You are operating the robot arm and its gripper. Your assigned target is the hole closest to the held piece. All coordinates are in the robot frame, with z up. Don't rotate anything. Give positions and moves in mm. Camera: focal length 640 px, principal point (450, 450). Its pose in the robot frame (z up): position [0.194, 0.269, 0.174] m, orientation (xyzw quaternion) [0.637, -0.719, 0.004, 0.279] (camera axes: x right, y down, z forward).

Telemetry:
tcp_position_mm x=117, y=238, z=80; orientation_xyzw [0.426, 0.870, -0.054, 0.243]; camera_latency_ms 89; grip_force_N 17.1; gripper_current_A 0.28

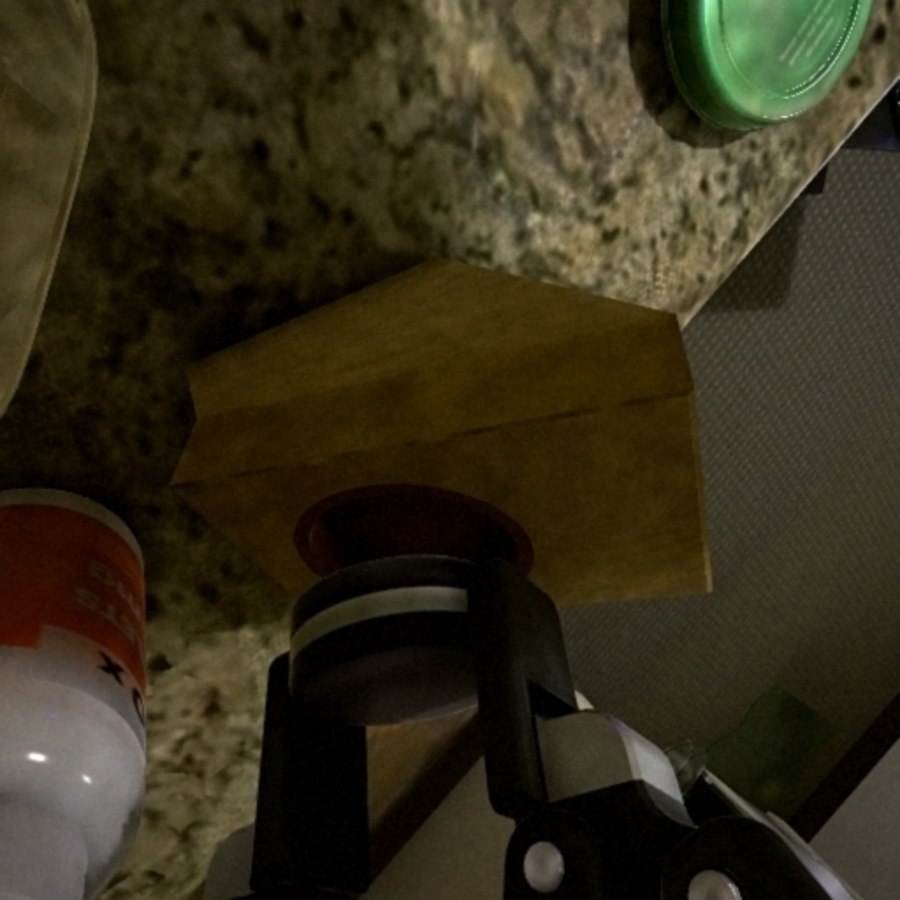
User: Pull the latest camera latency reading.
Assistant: 89 ms
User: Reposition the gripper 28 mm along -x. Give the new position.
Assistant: x=89, y=238, z=80
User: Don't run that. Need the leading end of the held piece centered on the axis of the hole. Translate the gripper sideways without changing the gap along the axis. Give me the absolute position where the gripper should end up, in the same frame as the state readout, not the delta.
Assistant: x=115, y=237, z=80
